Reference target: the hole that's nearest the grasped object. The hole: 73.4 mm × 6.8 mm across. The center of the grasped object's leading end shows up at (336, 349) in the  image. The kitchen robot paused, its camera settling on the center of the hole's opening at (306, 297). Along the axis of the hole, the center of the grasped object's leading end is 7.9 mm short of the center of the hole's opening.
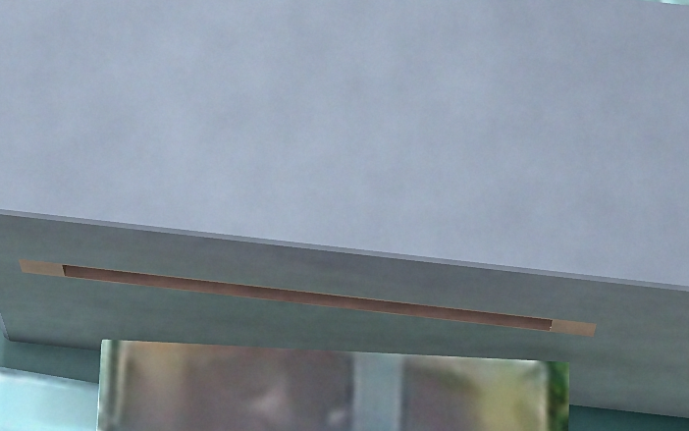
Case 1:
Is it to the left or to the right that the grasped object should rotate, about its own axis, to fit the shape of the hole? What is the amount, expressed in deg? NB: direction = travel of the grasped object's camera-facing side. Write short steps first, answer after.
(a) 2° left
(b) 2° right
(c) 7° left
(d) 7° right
Across its leading end, its midline runs from (102, 333) to (567, 365)
Matched to the hole, that would run from (102, 341) to (570, 357)
So it's rolled about 7° to the right
So: c
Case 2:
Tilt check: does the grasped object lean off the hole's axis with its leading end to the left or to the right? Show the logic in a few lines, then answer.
Leading end at (336, 349)
10 mm back along its center line: (333, 414)
If it were straight, that would be at (328, 414)
The difference has a component of 5.3 px to the right
At about 6.78 px/mm, that's 5.3 / 6.78 = 0.8 mm
Its rear end leans asin(0.8 / 10) = 5° that way, so its leading end points to the left
So: left
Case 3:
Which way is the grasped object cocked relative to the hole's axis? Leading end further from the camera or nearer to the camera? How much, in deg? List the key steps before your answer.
If it were straight, the grasped object would be seen about 77° from end-on
It's seen about 74° from end-on
Its rear end leans 77 - 74 = 3° nearer to the camera, so its leading end points further from the camera
So: 3° further
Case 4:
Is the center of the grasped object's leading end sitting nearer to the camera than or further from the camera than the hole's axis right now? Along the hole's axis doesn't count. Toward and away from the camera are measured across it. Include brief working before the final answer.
Leading end at (336, 349), hole at (306, 297)
Gap along the axis ≈ 7.9 mm
Pushed straight in, it lands at (342, 298)
Its miss has a component of 3.9 px nearer to the camera
Scale that way ≈ 1.63 px/mm
Offset = 3.9 / 1.63 = 2.4 mm
So: nearer
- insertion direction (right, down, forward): [0.12, -0.95, 0.29]
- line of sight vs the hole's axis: 76°
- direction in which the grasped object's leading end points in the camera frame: [0.04, -0.94, 0.34]
